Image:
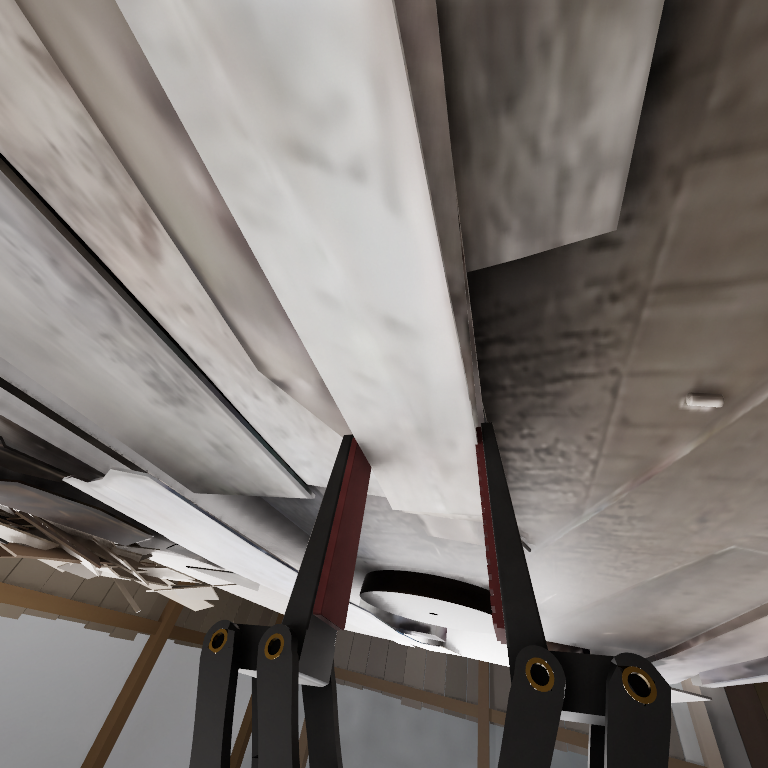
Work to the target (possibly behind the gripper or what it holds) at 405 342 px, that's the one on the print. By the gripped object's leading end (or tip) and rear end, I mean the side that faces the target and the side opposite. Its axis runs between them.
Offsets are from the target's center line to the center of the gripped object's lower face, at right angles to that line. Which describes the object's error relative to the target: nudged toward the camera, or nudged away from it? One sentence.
It's nudged toward the camera.
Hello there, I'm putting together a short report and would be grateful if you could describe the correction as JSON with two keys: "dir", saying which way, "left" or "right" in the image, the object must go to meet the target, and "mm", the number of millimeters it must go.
{"dir": "right", "mm": 6.0}
